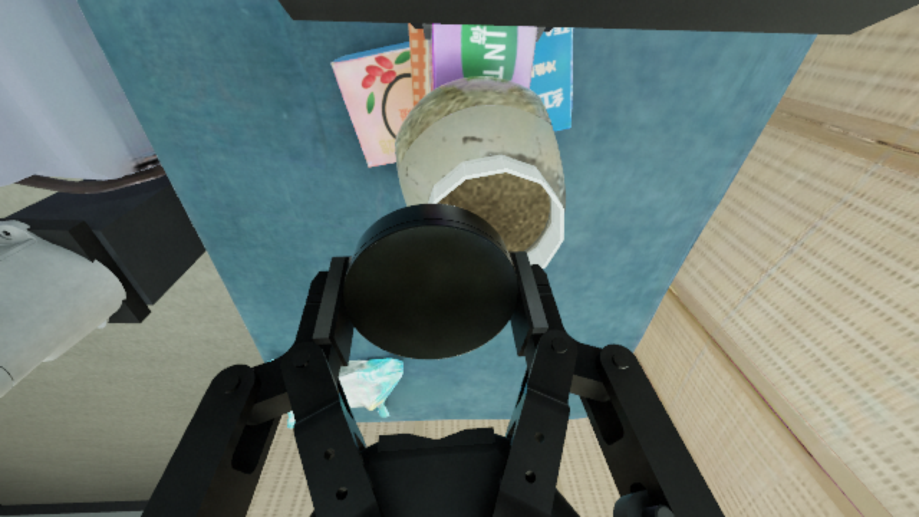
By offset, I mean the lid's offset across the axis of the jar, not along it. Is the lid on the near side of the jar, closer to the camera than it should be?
No
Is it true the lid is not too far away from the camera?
No
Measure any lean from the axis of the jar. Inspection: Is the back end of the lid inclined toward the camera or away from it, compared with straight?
The back end is inclined 4° toward the camera.
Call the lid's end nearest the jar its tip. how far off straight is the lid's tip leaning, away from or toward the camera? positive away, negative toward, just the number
+4°
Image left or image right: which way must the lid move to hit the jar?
Image right
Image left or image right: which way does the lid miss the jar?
Image left
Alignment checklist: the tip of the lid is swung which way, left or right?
left
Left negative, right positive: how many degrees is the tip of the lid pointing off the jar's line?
-3°
